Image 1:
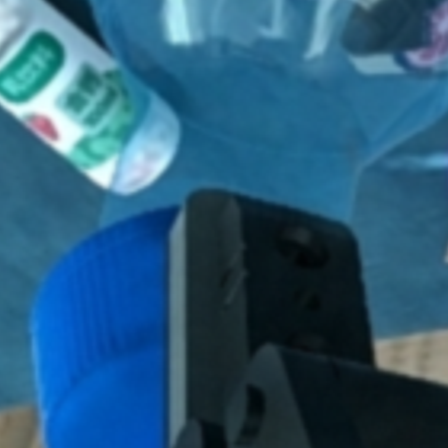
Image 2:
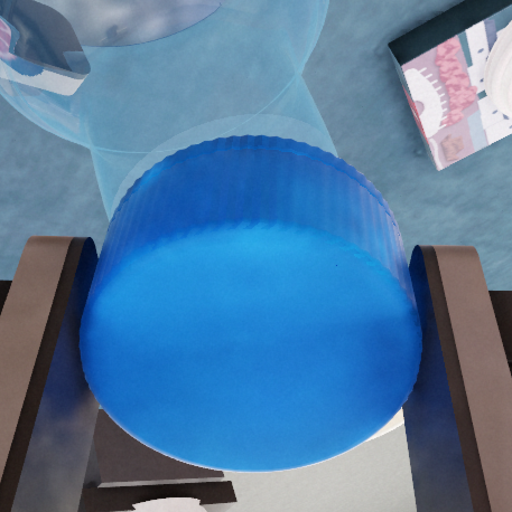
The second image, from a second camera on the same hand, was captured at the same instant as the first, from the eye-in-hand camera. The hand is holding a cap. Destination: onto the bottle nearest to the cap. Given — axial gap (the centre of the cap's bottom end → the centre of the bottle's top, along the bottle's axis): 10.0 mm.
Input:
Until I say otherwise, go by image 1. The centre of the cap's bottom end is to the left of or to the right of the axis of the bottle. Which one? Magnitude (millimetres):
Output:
2.4 mm left

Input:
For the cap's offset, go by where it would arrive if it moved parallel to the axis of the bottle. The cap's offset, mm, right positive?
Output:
-2.4 mm

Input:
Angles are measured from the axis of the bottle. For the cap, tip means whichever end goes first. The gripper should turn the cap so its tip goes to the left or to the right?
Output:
So the tip goes to the right.

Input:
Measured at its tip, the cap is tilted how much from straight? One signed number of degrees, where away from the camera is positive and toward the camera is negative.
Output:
+15.0°

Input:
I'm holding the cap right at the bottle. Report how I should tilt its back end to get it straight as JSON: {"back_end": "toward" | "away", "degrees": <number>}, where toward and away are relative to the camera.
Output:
{"back_end": "away", "degrees": 15.0}

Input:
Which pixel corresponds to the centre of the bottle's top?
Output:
[216, 252]

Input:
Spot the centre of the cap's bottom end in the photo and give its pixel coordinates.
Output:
[182, 310]

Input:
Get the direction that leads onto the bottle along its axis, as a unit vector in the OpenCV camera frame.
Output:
[0.22, -0.82, 0.53]

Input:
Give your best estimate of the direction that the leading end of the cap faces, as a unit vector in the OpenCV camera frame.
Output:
[-0.17, -0.71, 0.68]

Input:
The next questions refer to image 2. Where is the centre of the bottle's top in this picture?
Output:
[229, 204]

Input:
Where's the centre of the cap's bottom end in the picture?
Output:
[255, 266]

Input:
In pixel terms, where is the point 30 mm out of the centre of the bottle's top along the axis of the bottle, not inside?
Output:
[297, 387]

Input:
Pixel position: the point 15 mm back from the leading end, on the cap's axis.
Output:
[252, 340]

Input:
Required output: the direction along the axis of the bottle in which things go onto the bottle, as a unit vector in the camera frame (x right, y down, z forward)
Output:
[-0.31, -0.79, 0.53]

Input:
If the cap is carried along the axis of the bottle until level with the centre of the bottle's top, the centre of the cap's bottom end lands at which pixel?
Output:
[235, 213]

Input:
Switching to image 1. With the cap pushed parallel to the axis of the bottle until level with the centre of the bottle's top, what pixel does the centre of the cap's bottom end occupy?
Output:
[199, 249]
